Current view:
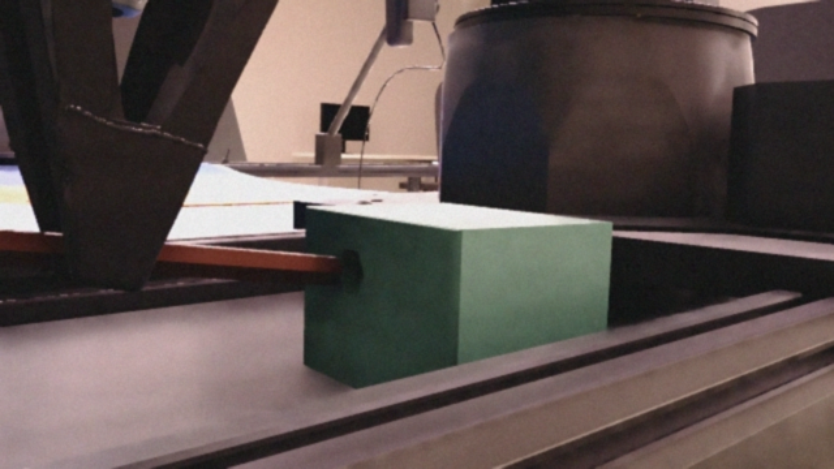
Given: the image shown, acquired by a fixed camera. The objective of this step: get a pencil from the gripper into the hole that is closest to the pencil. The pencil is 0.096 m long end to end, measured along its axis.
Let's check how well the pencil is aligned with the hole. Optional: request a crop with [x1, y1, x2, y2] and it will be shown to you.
[200, 170, 420, 390]
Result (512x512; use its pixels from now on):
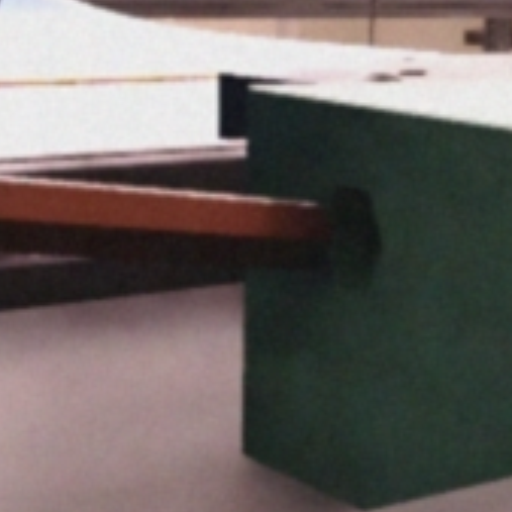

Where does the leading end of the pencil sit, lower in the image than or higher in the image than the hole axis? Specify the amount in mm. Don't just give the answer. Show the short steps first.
Leading end at (314, 236), hole at (351, 238)
Gap along the axis ≈ 1.4 mm
Pushed straight in, it lands at (327, 235)
Its miss has a component of 4.9 px toward the top of the picture
Scale that way ≈ 10.72 px/mm
Offset = 4.9 / 10.72 = 0.5 mm
Answer: 0.5 mm higher

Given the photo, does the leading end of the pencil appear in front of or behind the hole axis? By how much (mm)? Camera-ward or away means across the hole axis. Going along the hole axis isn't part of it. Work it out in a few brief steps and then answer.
Leading end at (314, 236), hole at (351, 238)
Gap along the axis ≈ 1.4 mm
Pushed straight in, it lands at (327, 235)
Its miss has a component of 24.2 px away from the viewer
Scale that way ≈ 5.66 px/mm
Offset = 24.2 / 5.66 = 4.3 mm
Answer: 4.3 mm behind

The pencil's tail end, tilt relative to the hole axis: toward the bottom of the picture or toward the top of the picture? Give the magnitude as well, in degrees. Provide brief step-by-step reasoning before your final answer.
Leading end at (314, 236)
20 mm back along its center line: (119, 222)
If it were straight, that would be at (117, 252)
The difference has a component of 29.4 px toward the top of the picture
At about 11.45 px/mm, that's 29.4 / 11.45 = 2.6 mm
Its tail end leans asin(2.6 / 20) = 7° that way, so its leading end points toward the bottom of the picture
Answer: 7 deg up

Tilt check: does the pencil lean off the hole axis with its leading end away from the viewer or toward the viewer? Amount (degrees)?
1 deg away

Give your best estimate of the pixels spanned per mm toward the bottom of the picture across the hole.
10.8

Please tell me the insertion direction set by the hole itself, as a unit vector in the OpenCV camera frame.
[0.80, -0.04, 0.60]

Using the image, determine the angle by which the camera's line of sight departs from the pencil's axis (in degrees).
58

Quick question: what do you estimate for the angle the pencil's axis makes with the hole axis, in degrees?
7
